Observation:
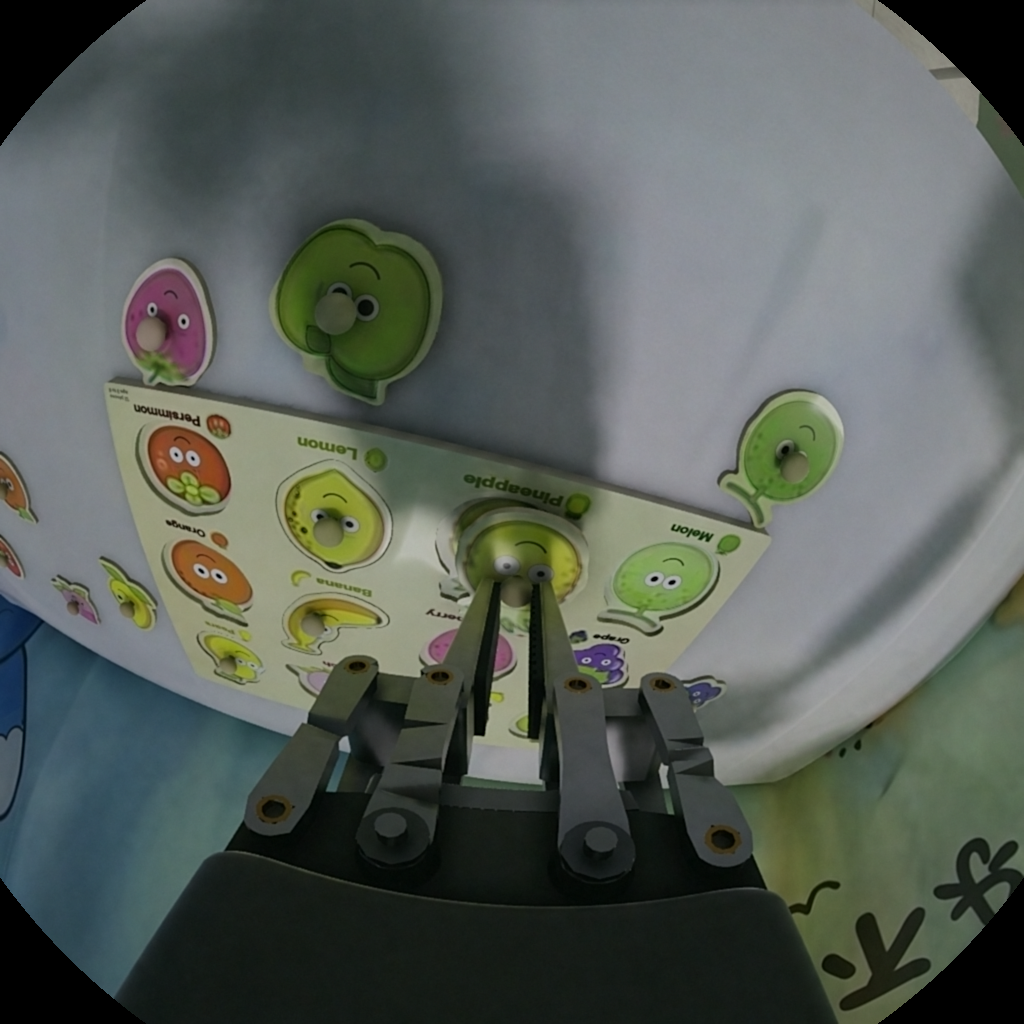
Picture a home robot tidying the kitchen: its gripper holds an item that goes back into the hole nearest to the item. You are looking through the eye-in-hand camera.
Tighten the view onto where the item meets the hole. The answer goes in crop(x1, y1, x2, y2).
crop(320, 430, 650, 760)
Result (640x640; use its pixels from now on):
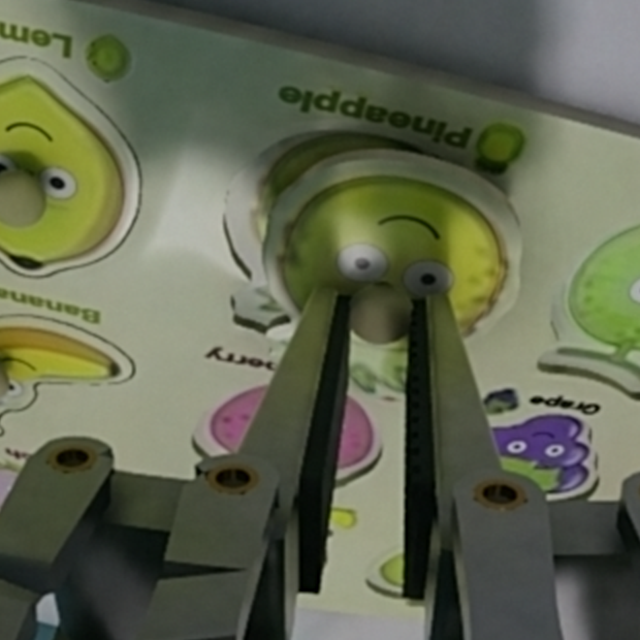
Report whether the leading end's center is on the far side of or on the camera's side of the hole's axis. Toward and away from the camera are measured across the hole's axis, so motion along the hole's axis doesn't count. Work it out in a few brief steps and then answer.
Leading end at (385, 284), hole at (340, 258)
Gap along the axis ≈ 9.8 mm
Pushed straight in, it lands at (384, 251)
Its miss has a component of 7.6 px towards the camera
Scale that way ≈ 3.53 px/mm
Offset = 7.6 / 3.53 = 2.2 mm
Final answer: camera's side
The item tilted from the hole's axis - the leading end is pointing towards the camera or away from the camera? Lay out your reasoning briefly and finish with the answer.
Leading end at (385, 284)
10 mm back along its center line: (382, 319)
If it were straight, that would be at (385, 321)
The difference has a component of 1.6 px towards the camera
At about 3.57 px/mm, that's 1.6 / 3.57 = 0.4 mm
Its rear end leans asin(0.4 / 10) = 2° that way, so its leading end points away from the camera
Final answer: away
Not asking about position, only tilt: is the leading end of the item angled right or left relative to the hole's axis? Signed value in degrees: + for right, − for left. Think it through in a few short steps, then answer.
Leading end at (385, 284)
10 mm back along its center line: (382, 319)
If it were straight, that would be at (385, 321)
The difference has a component of 3.3 px left
At about 5.29 px/mm, that's 3.3 / 5.29 = 0.6 mm
Its rear end leans asin(0.6 / 10) = 3° that way, so its leading end points right
Final answer: +3
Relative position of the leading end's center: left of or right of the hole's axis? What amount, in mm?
right, 9.2 mm
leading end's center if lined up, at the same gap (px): (338, 291)
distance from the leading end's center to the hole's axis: 9.4 mm
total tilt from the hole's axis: 4°
